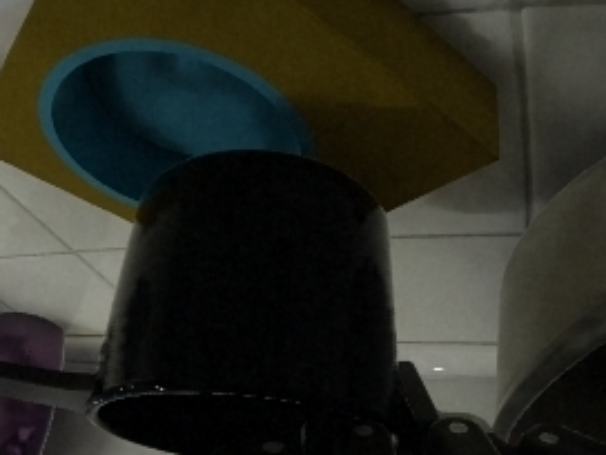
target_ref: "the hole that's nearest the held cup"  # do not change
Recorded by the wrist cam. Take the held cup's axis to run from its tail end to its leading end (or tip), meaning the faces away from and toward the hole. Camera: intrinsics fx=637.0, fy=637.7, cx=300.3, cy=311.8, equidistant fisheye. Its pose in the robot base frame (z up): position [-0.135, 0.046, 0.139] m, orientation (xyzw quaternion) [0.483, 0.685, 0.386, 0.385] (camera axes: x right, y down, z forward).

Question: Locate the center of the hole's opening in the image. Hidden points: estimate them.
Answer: (172, 145)

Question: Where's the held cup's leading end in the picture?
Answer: (263, 221)

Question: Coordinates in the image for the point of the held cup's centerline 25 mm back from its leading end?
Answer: (255, 301)

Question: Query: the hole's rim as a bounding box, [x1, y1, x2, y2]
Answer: [51, 51, 300, 216]

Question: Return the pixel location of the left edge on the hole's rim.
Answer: (51, 116)

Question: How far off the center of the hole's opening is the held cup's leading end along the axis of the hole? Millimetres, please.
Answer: 16.6 mm

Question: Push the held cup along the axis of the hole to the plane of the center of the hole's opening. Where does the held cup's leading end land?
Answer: (274, 174)

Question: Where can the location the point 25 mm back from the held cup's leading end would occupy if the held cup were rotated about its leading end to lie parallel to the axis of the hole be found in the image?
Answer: (246, 301)

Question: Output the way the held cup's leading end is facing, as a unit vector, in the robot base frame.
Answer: [0.02, -0.09, -1.00]

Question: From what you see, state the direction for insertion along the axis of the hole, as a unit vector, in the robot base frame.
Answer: [0.00, 0.00, -1.00]

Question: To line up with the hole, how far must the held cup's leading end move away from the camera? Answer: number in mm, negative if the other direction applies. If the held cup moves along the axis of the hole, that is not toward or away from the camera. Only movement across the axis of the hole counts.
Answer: -1.0

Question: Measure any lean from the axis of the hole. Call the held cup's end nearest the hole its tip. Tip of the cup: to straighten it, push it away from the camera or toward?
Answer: Toward

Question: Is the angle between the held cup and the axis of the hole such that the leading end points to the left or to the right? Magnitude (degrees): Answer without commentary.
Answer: 5° left

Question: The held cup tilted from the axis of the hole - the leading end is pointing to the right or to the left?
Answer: Left

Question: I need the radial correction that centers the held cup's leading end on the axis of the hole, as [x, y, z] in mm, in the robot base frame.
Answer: [-1.7, -30.9, 0.0]

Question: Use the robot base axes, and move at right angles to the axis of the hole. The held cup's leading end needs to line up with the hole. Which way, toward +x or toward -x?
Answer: -x
